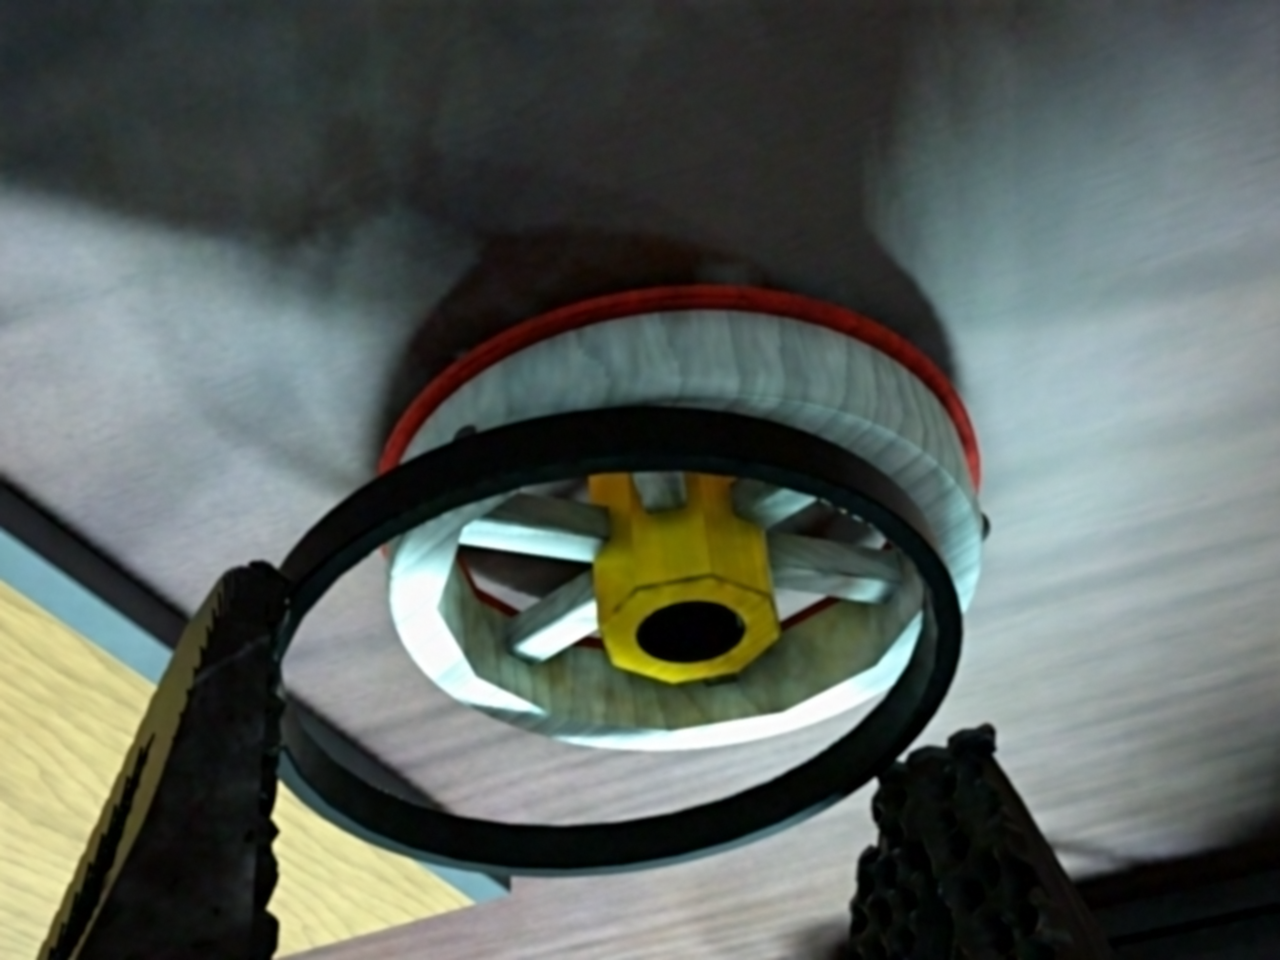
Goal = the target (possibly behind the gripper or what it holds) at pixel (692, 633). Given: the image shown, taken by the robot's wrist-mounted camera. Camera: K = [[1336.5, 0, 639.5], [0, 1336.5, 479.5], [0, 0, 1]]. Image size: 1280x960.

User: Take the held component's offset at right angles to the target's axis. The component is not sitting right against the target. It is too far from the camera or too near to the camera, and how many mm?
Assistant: Too near to the camera, by 2.6 mm.

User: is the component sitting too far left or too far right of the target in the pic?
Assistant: too far left

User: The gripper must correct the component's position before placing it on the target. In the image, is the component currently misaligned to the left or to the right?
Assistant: To the left

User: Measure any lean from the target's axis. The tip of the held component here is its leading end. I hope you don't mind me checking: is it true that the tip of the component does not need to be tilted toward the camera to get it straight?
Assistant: No

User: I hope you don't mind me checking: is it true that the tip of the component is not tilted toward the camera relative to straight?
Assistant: Yes

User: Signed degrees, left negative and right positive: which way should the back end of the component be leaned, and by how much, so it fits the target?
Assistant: -4°

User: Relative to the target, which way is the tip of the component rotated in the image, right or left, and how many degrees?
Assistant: Left, 4 degrees

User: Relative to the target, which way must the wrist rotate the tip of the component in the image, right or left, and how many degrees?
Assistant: Right, 4 degrees
